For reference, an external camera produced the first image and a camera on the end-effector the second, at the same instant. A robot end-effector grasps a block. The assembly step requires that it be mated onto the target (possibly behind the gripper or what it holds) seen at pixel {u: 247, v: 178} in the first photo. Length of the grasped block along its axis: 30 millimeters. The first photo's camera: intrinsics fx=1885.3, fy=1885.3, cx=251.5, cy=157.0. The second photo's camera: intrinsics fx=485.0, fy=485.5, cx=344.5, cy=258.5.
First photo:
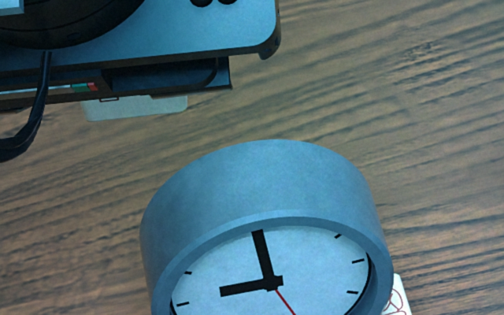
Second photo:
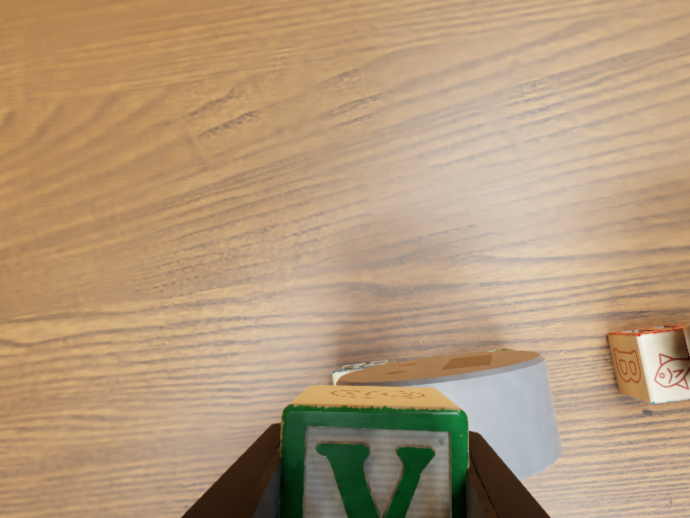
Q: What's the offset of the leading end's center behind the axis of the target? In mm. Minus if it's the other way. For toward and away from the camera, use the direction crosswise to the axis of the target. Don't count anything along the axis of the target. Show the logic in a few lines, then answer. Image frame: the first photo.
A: The first photo: leading end at (137, 83), target at (247, 178)
The second photo: leading end at (372, 456), target at (461, 433)
Let g be the gap along the axis, d the offset away from the first photo's camera, and s the offset to the right in the first photo
s ≈ -24.7 mm
In the first photo it looks 33.2 mm out along the axis: 0.69 g + 0.72 d + 0.02 s = 33.2
In the second photo it looks -7.2 mm out along the axis: 0.26 g - 0.85 d + 0.46 s = -7.2
Solving: g = 40.9 mm, d = 7.6 mm
So: 7.6

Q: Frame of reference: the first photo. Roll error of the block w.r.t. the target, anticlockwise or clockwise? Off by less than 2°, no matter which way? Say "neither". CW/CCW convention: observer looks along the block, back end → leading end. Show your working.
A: Across its leading end, its midline runs from (87, 89) to (188, 77)
Matched to the target, that would run from (87, 94) to (187, 72)
So it's rolled about 9° clockwise
So: Clockwise

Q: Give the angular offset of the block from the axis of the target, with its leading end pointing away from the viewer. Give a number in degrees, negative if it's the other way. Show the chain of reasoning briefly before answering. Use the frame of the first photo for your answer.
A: If it were straight, the block would be seen about 48° from end-on
It's seen about 49° from end-on
Its back end leans 49 - 48 = 1° away from the viewer, so its leading end points toward the viewer
So: -1

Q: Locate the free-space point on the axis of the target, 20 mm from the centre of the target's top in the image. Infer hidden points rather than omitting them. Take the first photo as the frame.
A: (237, 131)

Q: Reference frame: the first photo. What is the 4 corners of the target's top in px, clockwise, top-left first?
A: (210, 147), (266, 134), (285, 209), (227, 222)

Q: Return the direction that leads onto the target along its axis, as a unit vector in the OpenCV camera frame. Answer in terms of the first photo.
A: [0.15, 0.69, 0.71]

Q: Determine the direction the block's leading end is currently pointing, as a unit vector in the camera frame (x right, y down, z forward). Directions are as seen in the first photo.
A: [0.14, 0.70, 0.70]

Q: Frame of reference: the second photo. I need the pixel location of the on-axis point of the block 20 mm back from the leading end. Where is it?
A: (373, 486)

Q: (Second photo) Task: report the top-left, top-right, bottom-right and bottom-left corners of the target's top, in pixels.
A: (422, 381), (481, 373), (501, 487), (440, 494)

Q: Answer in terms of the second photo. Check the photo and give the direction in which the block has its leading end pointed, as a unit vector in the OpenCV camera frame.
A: [0.05, 0.15, 0.99]

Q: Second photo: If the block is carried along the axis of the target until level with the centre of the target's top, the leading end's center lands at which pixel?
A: (373, 419)

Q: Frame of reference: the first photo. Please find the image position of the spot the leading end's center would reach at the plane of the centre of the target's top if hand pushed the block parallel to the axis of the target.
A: (163, 179)

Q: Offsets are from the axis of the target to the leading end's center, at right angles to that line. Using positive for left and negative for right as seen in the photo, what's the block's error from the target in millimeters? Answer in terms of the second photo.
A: +25.6 mm

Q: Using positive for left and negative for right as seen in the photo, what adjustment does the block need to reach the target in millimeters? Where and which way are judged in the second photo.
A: -25.6 mm
